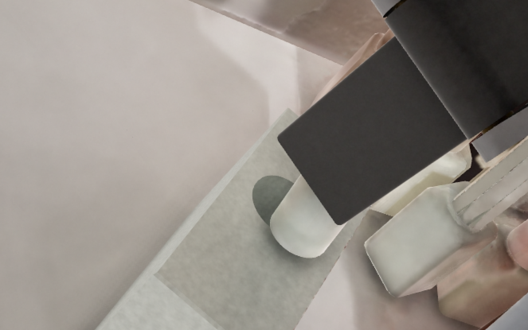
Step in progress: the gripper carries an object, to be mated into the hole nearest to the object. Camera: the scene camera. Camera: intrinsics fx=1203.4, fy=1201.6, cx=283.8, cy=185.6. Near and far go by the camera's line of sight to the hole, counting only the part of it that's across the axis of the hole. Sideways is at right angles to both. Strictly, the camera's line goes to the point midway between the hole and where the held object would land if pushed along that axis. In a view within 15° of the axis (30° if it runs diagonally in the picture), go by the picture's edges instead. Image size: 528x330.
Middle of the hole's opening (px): (283, 205)
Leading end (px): (295, 236)
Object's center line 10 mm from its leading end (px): (314, 210)
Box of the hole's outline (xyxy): [252, 175, 313, 236]
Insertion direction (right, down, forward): [-0.53, 0.53, 0.67]
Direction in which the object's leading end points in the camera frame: [-0.44, 0.62, 0.65]
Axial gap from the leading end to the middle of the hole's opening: 1 mm
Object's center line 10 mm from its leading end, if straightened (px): (318, 214)
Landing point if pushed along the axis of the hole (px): (293, 238)
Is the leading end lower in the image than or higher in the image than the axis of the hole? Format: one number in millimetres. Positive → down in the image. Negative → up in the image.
7
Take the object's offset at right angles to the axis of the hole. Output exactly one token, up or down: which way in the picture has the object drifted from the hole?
down
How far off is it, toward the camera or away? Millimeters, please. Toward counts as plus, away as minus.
+6 mm
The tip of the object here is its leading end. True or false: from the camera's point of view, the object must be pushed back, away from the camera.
True
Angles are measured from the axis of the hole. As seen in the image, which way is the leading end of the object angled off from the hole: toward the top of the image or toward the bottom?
bottom
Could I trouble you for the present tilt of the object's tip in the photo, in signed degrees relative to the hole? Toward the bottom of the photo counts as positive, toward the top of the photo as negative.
+8°
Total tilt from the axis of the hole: 8°
